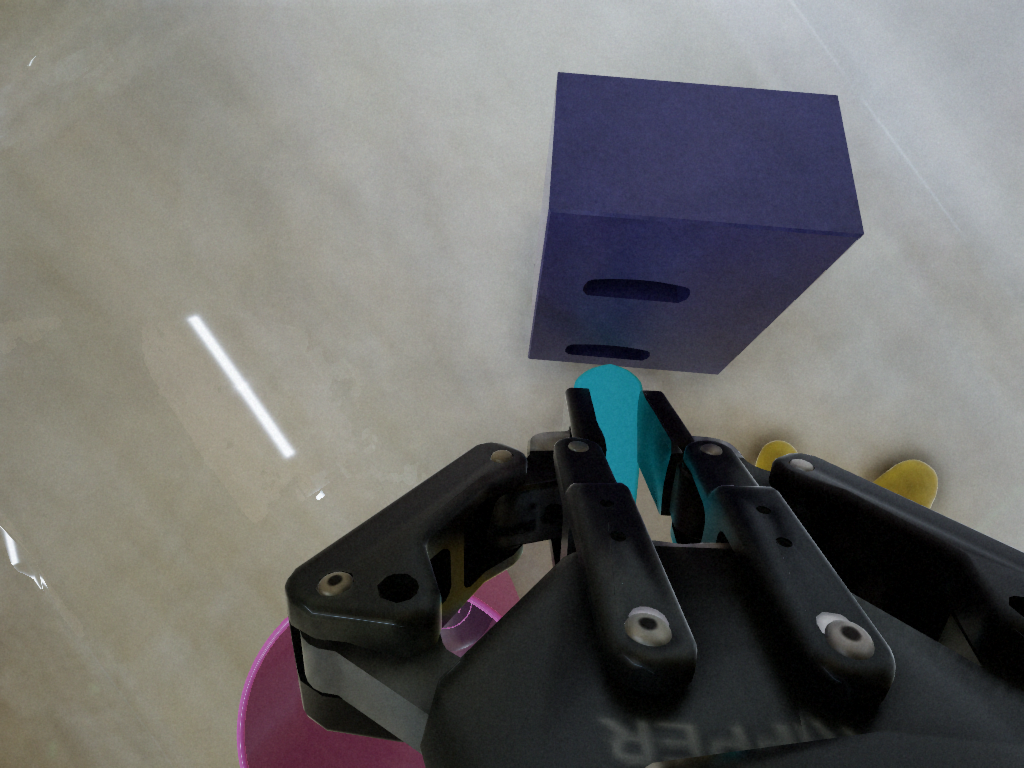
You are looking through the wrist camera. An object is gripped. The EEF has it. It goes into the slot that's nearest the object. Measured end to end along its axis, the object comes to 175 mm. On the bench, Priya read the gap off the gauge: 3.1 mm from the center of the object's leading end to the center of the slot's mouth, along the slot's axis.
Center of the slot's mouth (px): (607, 351)
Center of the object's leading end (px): (608, 365)
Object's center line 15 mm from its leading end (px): (608, 411)
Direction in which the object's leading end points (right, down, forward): [0.04, -0.99, 0.15]
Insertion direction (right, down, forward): [0.08, -0.93, 0.36]
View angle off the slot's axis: 65°
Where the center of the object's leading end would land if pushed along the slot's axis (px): (608, 356)
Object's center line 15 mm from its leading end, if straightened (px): (608, 409)

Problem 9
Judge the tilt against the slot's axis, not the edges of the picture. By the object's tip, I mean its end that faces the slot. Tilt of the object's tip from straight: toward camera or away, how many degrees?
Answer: Toward, 13°

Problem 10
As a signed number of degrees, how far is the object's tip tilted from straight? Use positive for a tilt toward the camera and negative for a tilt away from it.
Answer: +13°

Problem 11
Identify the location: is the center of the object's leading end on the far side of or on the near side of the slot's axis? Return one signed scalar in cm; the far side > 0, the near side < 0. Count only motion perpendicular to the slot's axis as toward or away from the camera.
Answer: +0.38

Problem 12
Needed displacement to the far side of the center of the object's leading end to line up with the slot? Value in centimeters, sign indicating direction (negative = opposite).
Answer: -0.38
